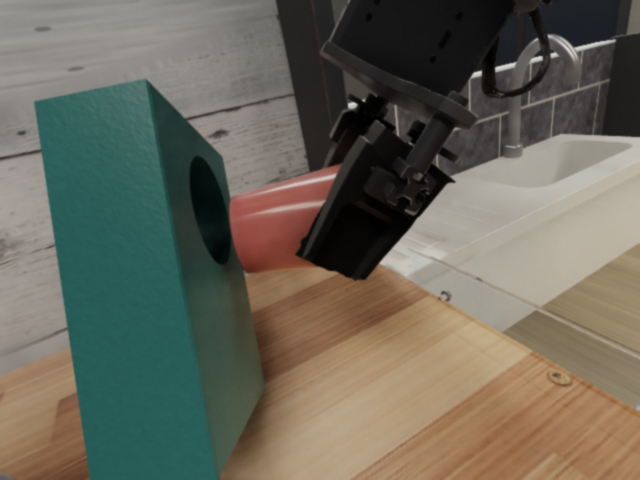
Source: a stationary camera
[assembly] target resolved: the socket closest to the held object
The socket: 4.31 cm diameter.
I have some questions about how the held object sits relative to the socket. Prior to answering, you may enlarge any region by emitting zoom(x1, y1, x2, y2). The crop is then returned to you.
zoom(100, 80, 390, 370)
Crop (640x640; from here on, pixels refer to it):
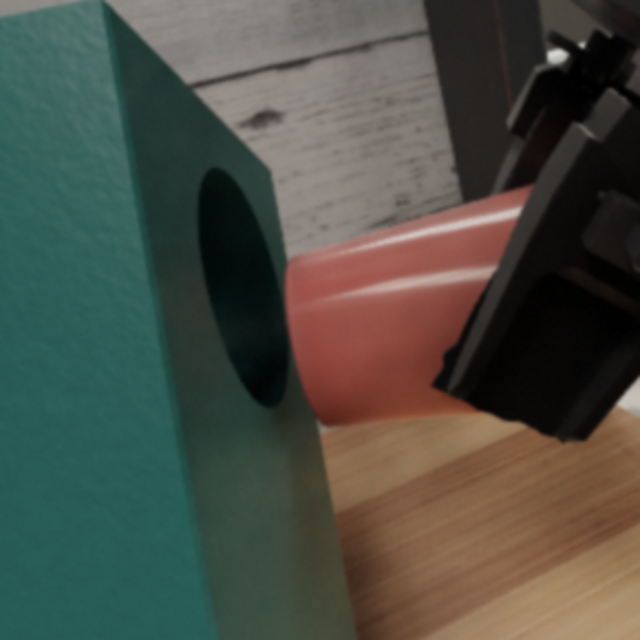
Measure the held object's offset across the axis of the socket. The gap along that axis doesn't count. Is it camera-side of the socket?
No.
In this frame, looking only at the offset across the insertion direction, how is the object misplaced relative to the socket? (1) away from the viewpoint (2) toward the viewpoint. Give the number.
1
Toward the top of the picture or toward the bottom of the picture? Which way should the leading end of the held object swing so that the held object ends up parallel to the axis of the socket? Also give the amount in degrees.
0°
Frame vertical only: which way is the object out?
Toward the bottom
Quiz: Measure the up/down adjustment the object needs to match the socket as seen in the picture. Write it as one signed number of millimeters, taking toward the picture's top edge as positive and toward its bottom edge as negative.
+11.6 mm
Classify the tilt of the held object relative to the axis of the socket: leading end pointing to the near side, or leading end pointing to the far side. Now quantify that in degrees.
0°
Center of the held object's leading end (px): (311, 342)
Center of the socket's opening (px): (248, 289)
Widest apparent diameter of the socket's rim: 246 px
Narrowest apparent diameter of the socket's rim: 70 px
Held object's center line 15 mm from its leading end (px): (389, 327)
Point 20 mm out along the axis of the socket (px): (358, 267)
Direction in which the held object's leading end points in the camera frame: [-0.98, 0.19, 0.01]
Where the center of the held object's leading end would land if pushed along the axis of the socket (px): (272, 350)
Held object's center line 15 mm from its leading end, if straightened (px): (389, 326)
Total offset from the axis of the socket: 13.3 mm
